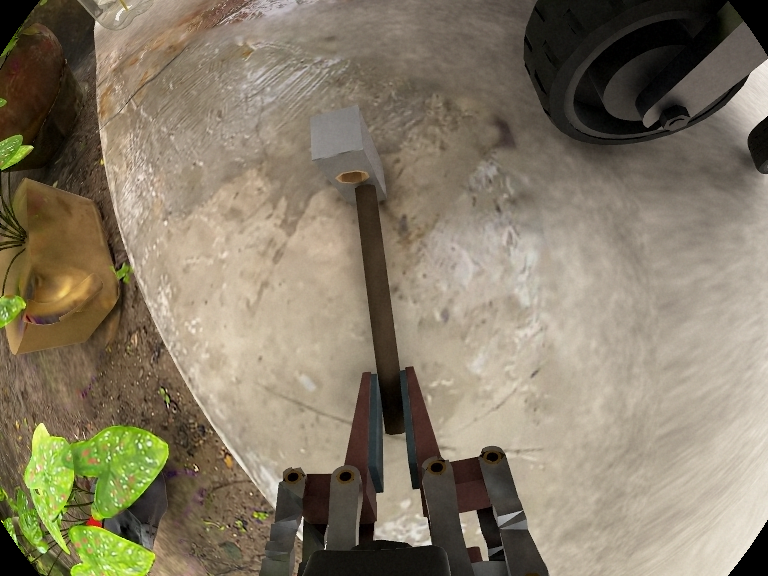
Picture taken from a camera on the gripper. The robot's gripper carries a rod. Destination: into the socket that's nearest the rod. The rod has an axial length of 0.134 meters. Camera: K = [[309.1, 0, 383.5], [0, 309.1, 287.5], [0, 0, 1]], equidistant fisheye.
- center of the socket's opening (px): (352, 177)
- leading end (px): (365, 188)
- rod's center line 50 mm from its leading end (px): (376, 276)
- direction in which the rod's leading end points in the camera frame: [-0.13, -0.99, 0.09]
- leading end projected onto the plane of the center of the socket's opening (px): (364, 183)
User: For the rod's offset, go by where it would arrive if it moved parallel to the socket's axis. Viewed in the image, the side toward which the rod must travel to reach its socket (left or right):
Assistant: Left
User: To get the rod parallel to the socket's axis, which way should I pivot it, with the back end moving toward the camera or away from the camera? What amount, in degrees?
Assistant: 0°
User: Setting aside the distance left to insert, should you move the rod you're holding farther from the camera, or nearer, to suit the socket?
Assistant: Nearer
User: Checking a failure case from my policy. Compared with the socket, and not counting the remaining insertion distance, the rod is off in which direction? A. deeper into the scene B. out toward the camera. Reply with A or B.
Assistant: A
